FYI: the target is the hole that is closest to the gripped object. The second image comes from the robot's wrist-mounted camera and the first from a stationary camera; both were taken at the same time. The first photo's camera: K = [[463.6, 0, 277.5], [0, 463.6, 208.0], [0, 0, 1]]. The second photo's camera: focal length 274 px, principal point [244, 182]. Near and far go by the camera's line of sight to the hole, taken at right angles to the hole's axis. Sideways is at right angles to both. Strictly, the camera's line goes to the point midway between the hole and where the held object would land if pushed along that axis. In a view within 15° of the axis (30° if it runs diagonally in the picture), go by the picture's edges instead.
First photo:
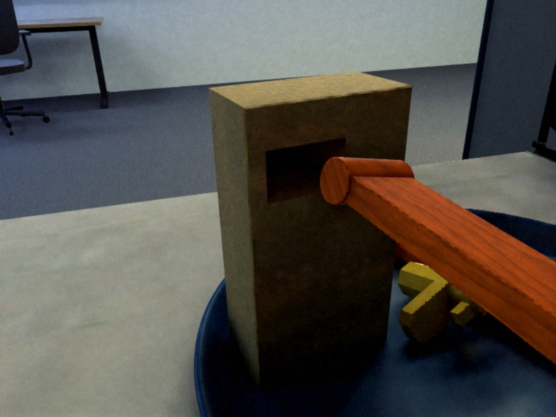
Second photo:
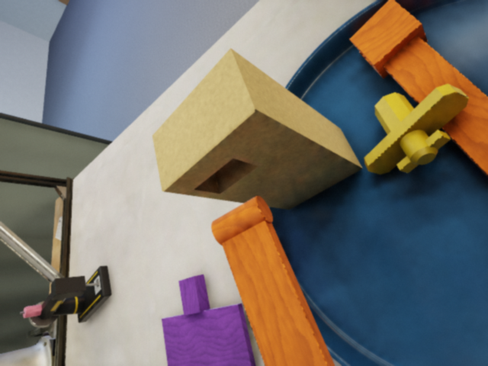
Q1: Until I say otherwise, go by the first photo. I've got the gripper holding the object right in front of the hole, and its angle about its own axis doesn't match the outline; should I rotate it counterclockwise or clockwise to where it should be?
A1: Rotate it 13° counterclockwise.
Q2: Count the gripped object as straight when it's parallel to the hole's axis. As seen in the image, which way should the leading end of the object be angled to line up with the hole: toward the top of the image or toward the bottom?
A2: bottom
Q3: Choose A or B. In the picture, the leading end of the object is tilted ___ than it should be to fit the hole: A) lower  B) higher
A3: B
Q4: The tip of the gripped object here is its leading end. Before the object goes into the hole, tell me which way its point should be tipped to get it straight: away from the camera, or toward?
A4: Away
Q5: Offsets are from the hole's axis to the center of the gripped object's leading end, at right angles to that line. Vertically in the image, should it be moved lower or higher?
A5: Lower
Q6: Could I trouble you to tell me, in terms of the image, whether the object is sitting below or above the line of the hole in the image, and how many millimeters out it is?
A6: Above, 8 mm
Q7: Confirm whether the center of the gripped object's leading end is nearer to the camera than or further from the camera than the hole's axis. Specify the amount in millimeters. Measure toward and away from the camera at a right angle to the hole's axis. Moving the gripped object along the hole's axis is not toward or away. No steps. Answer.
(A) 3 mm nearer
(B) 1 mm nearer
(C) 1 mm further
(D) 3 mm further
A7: C
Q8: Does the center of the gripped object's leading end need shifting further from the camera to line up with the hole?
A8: no
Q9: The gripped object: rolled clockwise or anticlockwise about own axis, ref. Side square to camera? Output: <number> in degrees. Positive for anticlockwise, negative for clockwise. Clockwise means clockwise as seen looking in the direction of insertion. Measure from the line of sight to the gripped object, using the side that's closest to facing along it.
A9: 24
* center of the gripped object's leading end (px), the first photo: [354, 172]
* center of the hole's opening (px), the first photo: [307, 170]
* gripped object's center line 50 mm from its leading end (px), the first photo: [479, 256]
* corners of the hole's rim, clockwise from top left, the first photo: [265, 151], [345, 137], [343, 187], [267, 204]
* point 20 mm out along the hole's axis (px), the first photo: [336, 190]
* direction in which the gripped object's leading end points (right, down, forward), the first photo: [-0.46, -0.45, 0.76]
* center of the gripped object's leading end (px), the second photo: [236, 208]
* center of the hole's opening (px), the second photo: [225, 178]
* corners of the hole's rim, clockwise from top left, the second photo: [193, 189], [233, 158], [258, 166], [220, 193]
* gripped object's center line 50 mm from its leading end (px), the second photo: [279, 316]
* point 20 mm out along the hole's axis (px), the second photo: [235, 211]
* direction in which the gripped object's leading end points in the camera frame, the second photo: [-0.36, -0.85, 0.38]
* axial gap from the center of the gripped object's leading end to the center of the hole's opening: 21 mm
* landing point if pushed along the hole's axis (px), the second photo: [225, 171]
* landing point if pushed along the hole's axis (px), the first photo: [320, 153]
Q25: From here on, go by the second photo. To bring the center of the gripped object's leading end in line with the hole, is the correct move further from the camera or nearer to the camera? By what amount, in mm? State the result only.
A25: further, 8 mm
